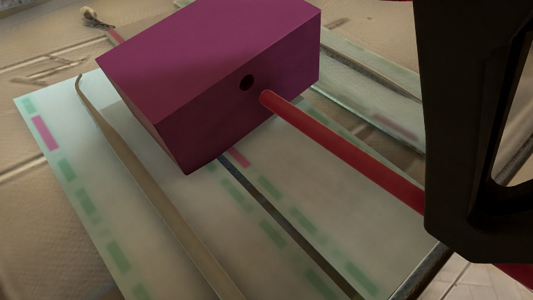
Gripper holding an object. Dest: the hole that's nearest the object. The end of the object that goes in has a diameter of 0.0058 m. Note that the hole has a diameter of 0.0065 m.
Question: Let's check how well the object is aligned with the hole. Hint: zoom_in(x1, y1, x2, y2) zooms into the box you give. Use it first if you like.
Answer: zoom_in(200, 40, 320, 160)
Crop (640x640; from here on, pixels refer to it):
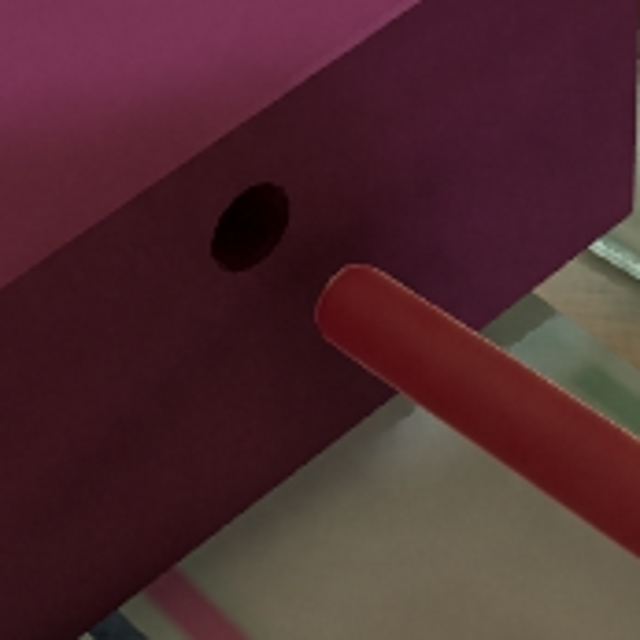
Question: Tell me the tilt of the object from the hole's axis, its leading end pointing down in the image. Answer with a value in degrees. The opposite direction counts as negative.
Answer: 4
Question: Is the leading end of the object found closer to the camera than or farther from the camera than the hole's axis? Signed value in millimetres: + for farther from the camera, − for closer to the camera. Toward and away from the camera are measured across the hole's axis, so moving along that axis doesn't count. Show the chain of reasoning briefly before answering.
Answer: Leading end at [339, 296], hole at [251, 228]
Gap along the axis ≈ 6.4 mm
Pushed straight in, it lands at [275, 245]
Its miss has a component of 29.9 px farther from the camera
Scale that way ≈ 9.51 px/mm
Offset = 29.9 / 9.51 = 3.1 mm
Final answer: 3.1
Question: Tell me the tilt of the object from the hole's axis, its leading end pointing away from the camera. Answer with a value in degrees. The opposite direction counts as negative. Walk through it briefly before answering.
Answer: If it were straight, the object would be seen about 56° from end-on
It's seen about 63° from end-on
Its back end leans 63 - 56 = 7° farther from the camera, so its leading end points closer to the camera
Final answer: -7
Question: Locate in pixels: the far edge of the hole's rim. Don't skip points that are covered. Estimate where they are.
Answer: [275, 247]
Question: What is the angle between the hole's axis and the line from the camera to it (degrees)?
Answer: 52
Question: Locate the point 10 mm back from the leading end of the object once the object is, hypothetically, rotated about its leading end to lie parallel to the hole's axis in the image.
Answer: [446, 381]
